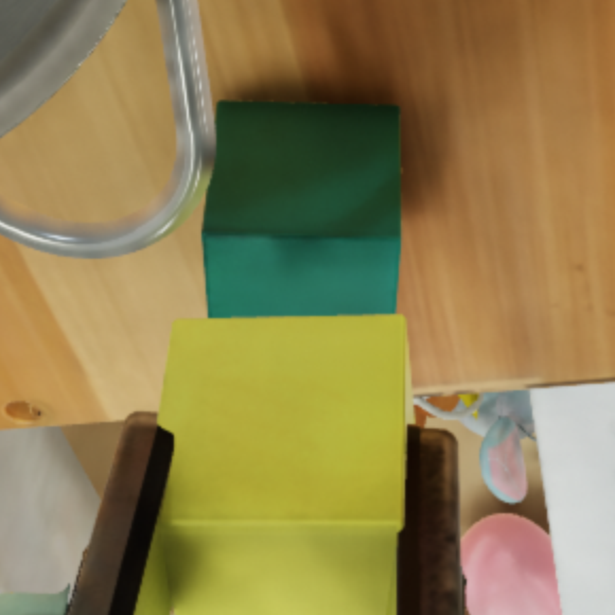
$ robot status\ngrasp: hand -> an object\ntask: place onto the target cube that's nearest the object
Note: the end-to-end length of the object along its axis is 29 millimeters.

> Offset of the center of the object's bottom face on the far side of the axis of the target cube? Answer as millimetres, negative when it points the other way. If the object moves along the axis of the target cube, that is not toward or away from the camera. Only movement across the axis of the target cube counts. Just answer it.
-17.9

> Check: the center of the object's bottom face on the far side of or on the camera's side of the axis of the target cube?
Camera's side

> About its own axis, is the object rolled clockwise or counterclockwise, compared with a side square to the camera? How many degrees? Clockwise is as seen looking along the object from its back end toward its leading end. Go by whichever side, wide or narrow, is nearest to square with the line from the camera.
Counterclockwise, 9 degrees

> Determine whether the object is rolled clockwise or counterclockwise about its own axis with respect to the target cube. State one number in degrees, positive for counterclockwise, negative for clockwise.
6

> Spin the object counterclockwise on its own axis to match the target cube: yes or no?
No

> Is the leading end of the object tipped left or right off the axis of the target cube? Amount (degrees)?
Right, 1 degree

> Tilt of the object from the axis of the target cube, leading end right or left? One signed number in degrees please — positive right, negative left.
1
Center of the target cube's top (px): (300, 300)
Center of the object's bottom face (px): (300, 383)
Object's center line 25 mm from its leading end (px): (287, 556)
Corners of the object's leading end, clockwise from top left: (171, 316), (405, 311), (417, 445), (207, 446)
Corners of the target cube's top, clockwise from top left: (199, 232), (403, 238), (393, 361), (209, 355)
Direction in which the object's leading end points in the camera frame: [0.08, -0.73, 0.67]
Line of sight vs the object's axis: 54 degrees
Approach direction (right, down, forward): [0.06, -0.73, 0.68]
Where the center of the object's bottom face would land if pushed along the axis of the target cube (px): (308, 221)
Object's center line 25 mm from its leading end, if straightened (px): (291, 556)
